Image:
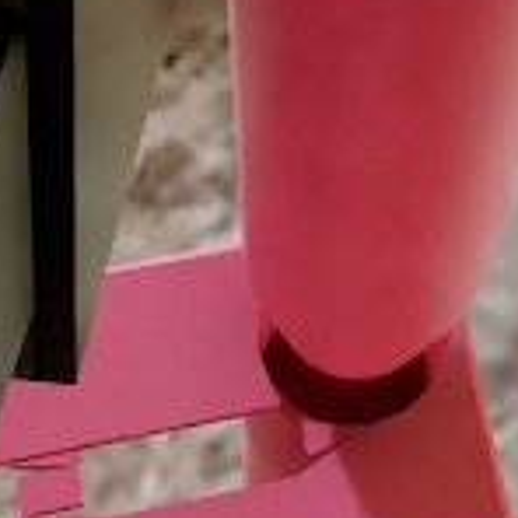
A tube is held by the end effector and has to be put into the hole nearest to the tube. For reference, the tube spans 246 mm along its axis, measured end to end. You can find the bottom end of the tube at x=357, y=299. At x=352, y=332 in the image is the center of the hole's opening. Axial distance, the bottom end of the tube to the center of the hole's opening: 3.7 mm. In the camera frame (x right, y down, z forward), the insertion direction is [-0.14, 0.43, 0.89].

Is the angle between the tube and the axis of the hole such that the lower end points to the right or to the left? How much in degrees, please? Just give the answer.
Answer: 0.3 degrees right
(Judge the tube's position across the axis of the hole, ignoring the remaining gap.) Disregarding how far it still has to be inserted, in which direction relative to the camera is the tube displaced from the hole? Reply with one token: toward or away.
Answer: away
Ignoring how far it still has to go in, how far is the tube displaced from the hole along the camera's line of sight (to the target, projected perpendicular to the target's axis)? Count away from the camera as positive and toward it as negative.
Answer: +3 mm
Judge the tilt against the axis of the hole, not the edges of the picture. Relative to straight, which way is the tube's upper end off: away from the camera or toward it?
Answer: Its upper end is off toward the camera.
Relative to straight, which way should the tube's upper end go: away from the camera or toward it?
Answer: Its upper end should go away from the camera.
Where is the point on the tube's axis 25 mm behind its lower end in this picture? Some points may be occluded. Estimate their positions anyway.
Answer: x=367, y=239
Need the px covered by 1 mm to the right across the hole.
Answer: 8.8
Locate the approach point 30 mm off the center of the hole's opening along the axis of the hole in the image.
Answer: x=367, y=248
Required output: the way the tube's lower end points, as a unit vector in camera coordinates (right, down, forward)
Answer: [-0.12, 0.39, 0.91]
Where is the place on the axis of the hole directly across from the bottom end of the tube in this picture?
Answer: x=354, y=323
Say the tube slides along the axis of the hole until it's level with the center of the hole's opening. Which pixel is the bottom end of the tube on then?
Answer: x=355, y=309
